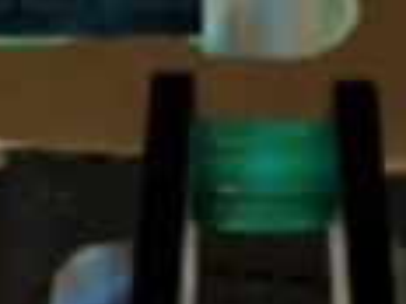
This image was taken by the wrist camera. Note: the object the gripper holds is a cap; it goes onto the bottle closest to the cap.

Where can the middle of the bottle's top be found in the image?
[261, 52]
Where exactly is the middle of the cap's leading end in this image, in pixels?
[262, 119]
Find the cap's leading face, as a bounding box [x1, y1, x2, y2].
[187, 118, 338, 121]
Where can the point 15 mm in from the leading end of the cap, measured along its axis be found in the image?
[261, 210]
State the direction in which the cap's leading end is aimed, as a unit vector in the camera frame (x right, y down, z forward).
[0.01, -0.98, 0.19]
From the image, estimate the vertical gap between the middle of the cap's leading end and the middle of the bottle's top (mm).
11.6 mm
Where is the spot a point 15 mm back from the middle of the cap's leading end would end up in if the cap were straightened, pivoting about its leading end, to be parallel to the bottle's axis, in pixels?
[261, 206]
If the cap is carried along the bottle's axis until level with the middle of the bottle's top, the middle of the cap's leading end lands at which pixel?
[263, 52]
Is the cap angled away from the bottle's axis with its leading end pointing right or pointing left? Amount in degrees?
0 deg
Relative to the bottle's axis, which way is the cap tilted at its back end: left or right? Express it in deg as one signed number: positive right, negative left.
0
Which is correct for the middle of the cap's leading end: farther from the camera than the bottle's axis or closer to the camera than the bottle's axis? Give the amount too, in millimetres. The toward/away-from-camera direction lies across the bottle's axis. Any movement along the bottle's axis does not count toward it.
Hard to tell from this view: somewhere between 20.0 mm closer and 8.0 mm farther. I'd look again from closer, or from another side.
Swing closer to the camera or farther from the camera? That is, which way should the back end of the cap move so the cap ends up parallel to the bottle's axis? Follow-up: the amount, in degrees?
farther, 11 deg
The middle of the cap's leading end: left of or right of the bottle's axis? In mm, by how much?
right, 0.4 mm
